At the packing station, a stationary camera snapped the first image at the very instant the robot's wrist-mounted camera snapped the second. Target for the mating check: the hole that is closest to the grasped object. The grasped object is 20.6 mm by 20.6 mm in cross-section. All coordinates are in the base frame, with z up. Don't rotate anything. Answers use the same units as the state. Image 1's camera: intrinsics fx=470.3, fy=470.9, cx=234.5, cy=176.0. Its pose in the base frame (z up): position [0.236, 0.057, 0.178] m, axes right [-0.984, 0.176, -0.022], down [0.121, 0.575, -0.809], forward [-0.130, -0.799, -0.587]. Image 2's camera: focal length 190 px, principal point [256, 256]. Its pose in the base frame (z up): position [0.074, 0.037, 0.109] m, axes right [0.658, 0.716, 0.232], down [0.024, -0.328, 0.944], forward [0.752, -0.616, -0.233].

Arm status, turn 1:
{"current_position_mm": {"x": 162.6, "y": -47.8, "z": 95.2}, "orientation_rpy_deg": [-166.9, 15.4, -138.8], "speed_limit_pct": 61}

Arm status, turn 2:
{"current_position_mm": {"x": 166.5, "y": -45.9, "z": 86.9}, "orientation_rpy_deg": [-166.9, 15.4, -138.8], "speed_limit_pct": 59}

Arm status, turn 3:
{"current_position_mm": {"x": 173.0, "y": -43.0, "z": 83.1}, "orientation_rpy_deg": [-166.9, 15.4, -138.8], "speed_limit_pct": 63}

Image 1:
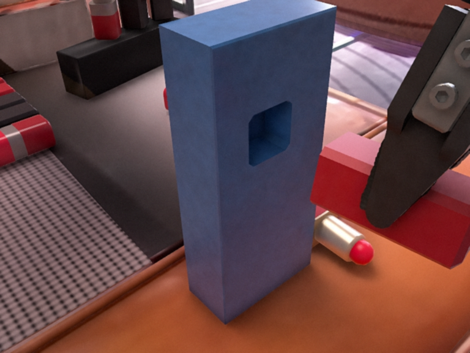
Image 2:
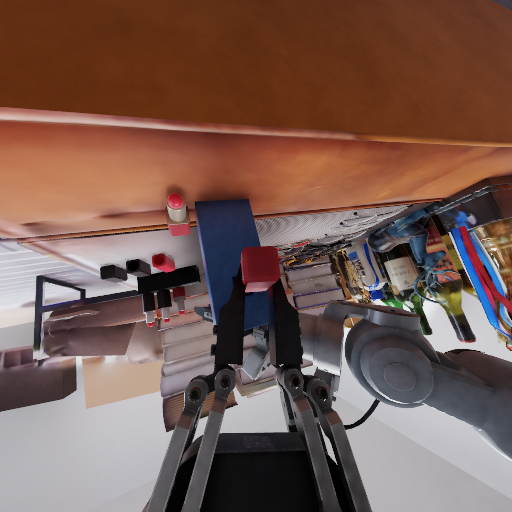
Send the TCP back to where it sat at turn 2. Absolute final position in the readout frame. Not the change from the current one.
{"x": 166.5, "y": -45.9, "z": 86.9}
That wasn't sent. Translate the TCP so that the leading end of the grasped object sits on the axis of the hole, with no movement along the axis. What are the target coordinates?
{"x": 172.6, "y": -43.2, "z": 83.0}
